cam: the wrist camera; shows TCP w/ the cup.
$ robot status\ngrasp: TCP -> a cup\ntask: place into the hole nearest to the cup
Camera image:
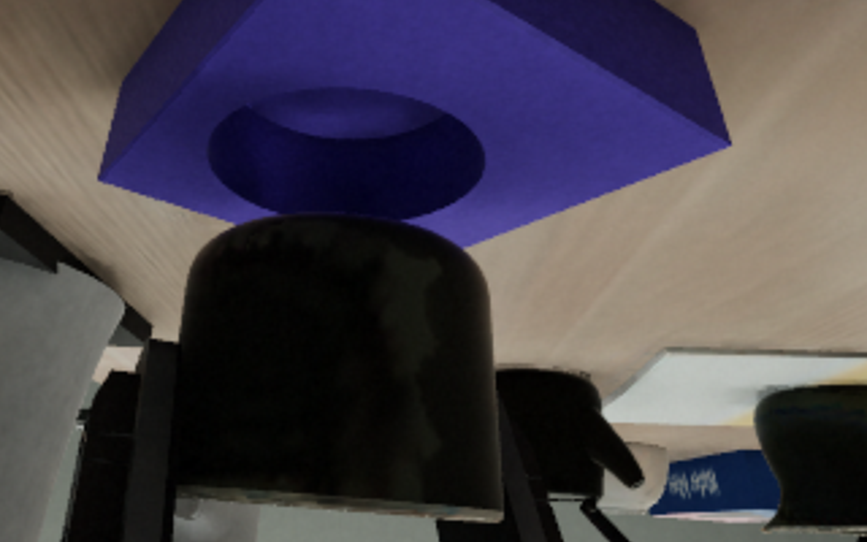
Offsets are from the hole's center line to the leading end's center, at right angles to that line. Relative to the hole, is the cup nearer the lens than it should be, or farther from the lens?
Nearer

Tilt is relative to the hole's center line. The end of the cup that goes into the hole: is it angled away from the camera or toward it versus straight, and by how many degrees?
Toward the camera, 1.9°

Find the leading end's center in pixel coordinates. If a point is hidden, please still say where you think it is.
(337, 258)

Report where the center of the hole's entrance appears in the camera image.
(343, 168)

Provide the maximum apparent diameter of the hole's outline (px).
278

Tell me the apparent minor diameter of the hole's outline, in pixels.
136

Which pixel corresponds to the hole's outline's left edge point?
(208, 162)

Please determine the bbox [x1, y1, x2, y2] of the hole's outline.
[207, 88, 485, 224]

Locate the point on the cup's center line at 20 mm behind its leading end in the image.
(333, 361)

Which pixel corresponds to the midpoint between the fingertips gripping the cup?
(315, 399)

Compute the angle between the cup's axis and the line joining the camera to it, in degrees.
70.7

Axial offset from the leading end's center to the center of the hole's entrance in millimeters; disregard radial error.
23.2 mm

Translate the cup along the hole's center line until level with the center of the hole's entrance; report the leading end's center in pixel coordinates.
(341, 158)
